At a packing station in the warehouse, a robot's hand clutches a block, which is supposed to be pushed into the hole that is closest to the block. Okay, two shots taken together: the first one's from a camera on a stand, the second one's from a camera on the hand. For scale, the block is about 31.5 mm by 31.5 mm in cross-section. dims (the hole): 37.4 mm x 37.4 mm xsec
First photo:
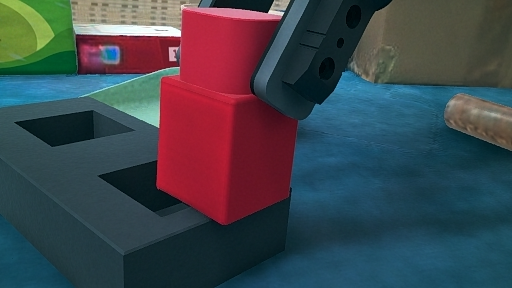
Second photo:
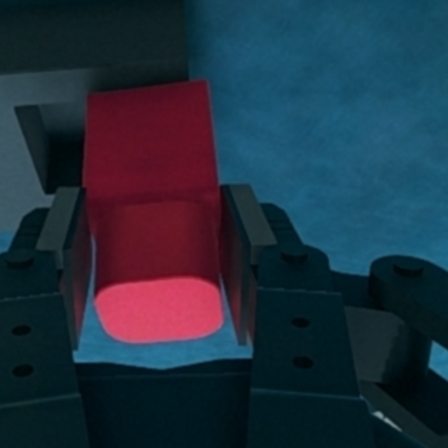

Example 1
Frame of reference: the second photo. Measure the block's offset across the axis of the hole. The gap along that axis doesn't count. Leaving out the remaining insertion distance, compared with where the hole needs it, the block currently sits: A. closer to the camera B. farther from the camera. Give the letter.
A
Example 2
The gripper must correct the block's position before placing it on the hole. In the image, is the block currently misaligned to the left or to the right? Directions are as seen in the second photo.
To the right
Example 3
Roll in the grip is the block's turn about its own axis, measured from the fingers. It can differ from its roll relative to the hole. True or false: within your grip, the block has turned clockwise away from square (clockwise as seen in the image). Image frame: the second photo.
False
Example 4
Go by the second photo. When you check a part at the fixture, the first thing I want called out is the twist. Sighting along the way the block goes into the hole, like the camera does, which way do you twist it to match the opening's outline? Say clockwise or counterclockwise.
clockwise
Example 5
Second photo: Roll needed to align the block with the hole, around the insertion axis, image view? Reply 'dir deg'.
cw 2
